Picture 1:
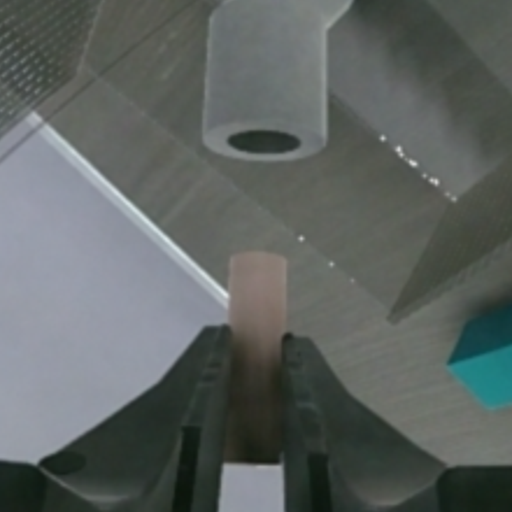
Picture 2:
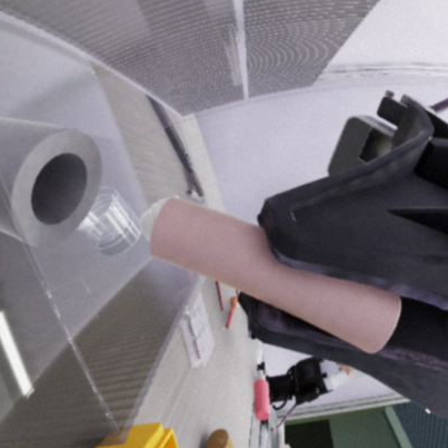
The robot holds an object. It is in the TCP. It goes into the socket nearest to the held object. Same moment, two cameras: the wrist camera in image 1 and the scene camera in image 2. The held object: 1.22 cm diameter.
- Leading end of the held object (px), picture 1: [258, 260]
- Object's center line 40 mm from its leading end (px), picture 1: [251, 446]
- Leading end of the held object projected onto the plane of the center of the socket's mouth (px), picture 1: [262, 142]

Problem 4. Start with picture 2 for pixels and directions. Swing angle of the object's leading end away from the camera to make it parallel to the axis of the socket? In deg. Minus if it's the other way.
6

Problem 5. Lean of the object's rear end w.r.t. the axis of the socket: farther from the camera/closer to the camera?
Farther

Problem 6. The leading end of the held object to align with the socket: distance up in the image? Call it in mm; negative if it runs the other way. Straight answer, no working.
-1
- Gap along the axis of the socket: 27 mm

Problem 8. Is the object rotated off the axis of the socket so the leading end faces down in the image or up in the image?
Down

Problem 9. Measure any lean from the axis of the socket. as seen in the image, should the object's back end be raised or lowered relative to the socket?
it should be lowered.
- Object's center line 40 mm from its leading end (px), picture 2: [366, 314]
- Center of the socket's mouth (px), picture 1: [264, 142]
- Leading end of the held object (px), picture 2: [164, 227]
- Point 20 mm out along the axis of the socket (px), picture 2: [133, 216]
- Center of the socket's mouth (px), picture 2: [60, 189]
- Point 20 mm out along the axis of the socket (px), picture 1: [261, 229]
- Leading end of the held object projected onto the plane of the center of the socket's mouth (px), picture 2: [61, 187]
